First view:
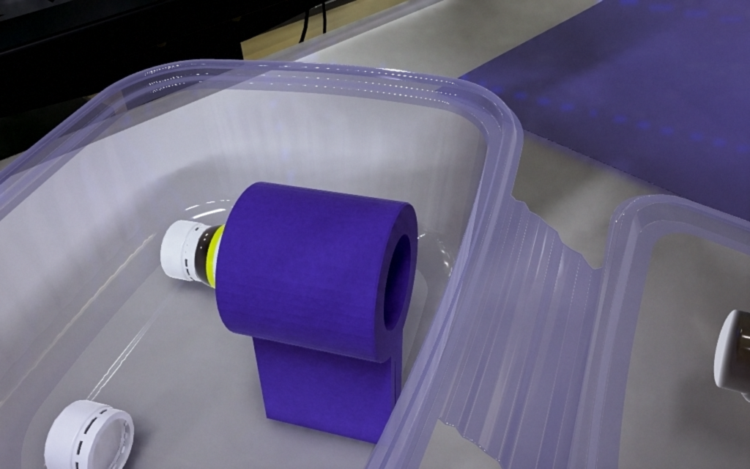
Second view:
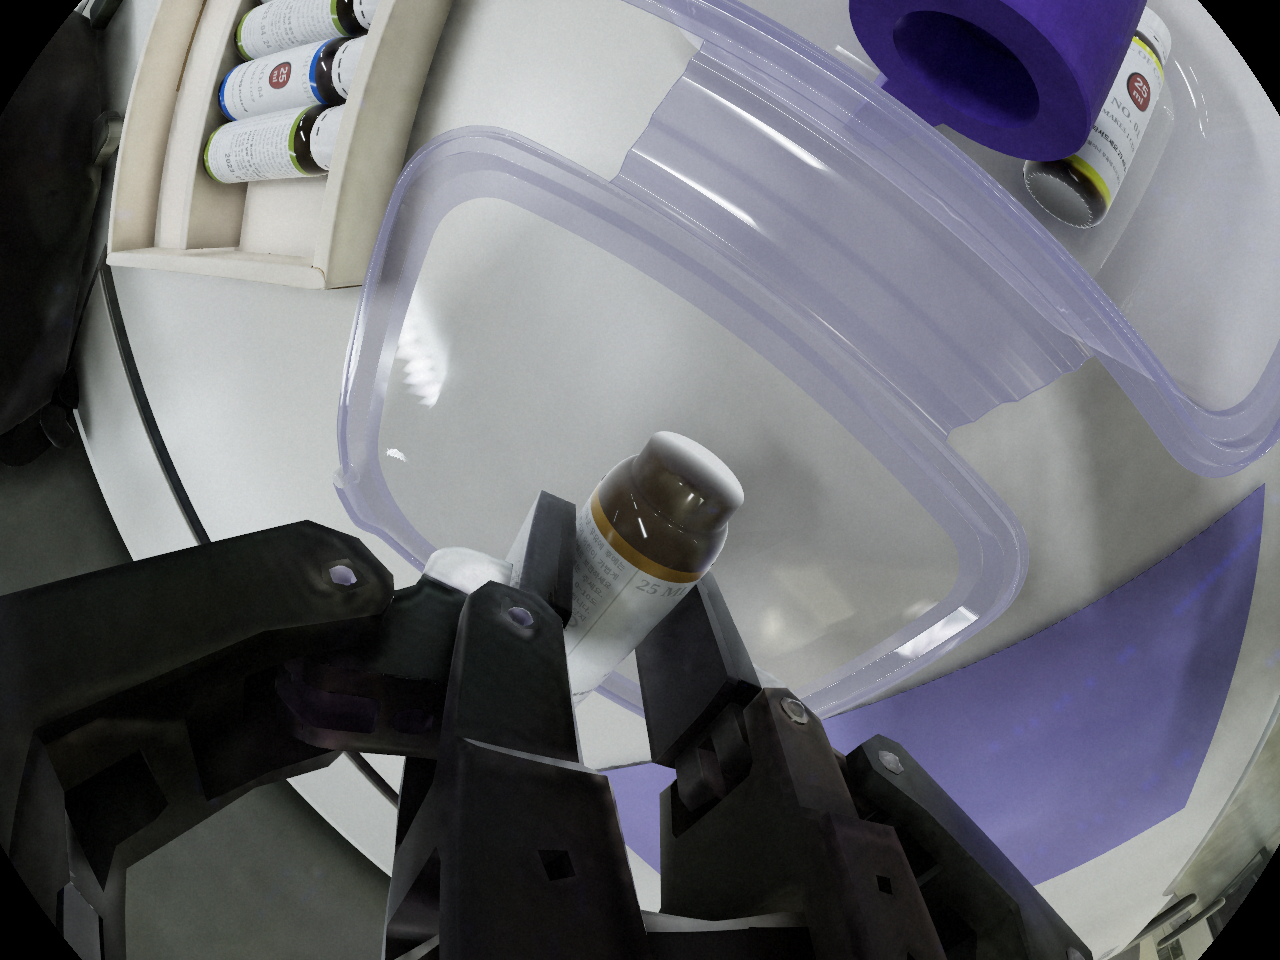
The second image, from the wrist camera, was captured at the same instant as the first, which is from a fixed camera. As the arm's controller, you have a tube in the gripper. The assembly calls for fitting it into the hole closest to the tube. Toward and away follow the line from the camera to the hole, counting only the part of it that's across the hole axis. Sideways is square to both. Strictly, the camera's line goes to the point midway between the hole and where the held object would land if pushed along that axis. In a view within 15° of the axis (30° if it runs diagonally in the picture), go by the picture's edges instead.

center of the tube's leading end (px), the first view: [727, 348]
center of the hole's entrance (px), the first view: [397, 282]
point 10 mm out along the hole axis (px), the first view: [436, 289]
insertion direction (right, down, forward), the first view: [-0.95, -0.15, 0.26]
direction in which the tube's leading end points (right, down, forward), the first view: [-0.95, -0.22, 0.22]
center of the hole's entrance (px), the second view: [965, 71]
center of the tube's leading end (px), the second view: [698, 468]
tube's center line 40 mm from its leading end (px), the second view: [585, 613]
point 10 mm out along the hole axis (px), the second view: [938, 113]
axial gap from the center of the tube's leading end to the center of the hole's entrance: 77.3 mm
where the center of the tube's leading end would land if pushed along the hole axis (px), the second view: [960, 81]
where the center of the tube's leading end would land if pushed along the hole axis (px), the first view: [399, 290]
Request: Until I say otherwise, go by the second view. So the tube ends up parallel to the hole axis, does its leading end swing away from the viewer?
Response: yes
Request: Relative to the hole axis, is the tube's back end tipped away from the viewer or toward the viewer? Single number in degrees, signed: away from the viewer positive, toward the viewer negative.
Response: 5
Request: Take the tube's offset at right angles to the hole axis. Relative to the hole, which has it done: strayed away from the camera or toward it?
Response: away
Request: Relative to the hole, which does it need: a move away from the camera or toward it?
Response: toward
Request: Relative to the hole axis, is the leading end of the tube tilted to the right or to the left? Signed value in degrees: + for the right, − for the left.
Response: 1
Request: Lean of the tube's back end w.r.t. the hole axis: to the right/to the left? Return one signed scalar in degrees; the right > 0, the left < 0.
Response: -1
